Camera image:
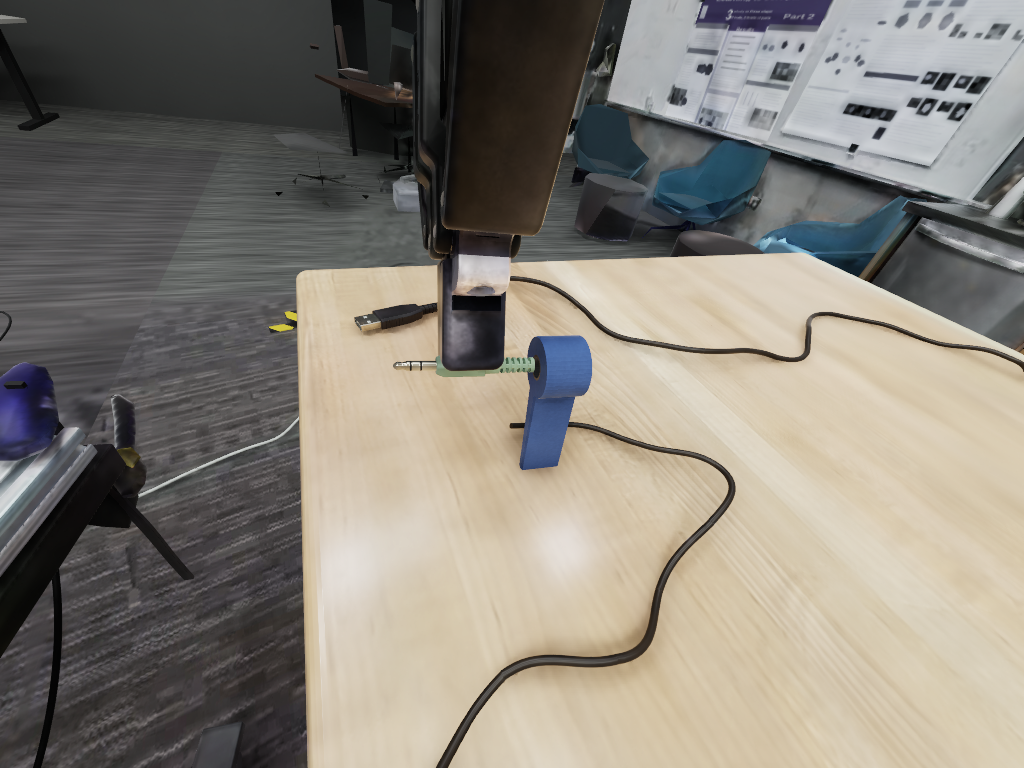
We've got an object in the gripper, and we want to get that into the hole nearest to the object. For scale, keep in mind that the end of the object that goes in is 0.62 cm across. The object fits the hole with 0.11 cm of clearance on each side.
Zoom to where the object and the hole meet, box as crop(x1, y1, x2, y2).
crop(480, 320, 580, 420)
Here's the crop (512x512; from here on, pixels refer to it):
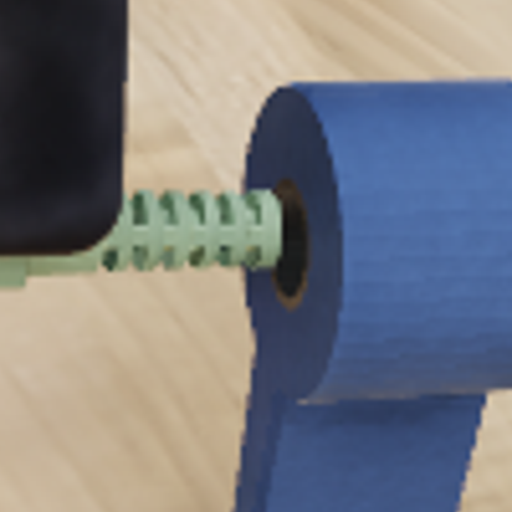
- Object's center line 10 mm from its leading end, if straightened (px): (139, 234)
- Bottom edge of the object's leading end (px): (269, 268)

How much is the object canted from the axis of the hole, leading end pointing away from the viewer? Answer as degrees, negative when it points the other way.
2

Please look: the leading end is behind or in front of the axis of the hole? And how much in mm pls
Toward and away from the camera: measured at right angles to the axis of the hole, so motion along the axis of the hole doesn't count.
In front, 5.1 mm

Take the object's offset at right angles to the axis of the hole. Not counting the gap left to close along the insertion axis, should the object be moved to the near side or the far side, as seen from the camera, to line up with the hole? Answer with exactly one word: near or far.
far
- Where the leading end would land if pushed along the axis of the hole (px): (309, 228)
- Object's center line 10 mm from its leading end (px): (140, 230)
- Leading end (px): (269, 229)
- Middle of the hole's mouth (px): (287, 243)
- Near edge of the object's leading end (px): (283, 229)
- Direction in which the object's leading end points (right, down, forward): [0.95, -0.02, 0.30]
